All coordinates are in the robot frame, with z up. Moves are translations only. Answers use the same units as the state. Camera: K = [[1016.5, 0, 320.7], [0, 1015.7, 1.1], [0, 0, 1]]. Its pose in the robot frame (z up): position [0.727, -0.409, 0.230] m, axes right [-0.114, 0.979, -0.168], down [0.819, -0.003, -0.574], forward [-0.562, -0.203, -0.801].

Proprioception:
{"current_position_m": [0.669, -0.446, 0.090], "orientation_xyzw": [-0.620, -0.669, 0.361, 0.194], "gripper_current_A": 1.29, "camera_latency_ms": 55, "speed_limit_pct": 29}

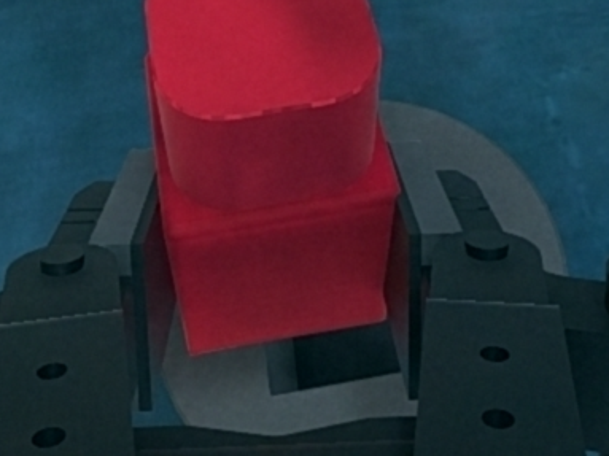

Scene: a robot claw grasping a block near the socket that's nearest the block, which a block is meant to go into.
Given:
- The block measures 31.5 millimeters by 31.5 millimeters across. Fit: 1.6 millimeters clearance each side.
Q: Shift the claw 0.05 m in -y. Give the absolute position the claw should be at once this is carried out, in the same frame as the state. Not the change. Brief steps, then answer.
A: Now at [0.669, -0.446, 0.090]
Move by [0.000, -0.050, 0.000]
x: 0.669 + 0.000 = 0.669
y: -0.446 - 0.050 = -0.496
z: 0.090 + 0.000 = 0.090
Final answer: [0.669, -0.496, 0.090]
